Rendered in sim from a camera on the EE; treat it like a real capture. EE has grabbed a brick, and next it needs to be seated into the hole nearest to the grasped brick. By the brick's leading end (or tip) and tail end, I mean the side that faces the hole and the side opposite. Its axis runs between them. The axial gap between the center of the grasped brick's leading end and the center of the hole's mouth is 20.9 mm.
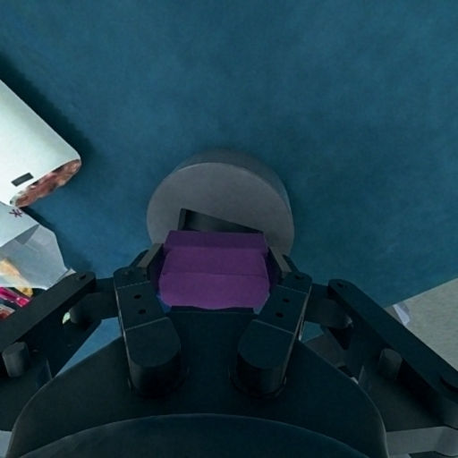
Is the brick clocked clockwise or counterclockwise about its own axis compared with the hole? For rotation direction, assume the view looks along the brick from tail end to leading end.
Counterclockwise

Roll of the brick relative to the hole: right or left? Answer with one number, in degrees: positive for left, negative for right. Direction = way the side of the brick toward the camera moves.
11

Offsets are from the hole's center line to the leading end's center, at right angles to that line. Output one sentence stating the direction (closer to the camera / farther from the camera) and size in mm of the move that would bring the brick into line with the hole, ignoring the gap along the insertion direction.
Move it 3 mm farther from the camera.

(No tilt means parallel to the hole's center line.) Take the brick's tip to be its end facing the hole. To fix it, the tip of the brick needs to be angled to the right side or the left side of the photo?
It needs to be angled to the right side.

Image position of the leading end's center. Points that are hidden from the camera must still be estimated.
(216, 250)

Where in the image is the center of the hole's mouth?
(218, 236)

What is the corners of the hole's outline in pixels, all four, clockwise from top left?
(180, 207), (264, 231), (251, 262), (175, 240)

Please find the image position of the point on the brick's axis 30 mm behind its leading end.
(214, 281)

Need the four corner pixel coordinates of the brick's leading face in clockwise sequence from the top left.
(168, 229), (264, 233), (258, 268), (171, 265)

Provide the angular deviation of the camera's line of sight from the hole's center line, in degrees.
36°

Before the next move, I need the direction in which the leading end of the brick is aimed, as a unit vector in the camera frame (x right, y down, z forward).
[-0.02, -0.55, 0.84]

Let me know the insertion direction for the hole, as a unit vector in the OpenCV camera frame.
[0.13, -0.54, 0.83]

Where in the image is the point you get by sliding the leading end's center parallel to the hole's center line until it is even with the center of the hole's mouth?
(220, 234)
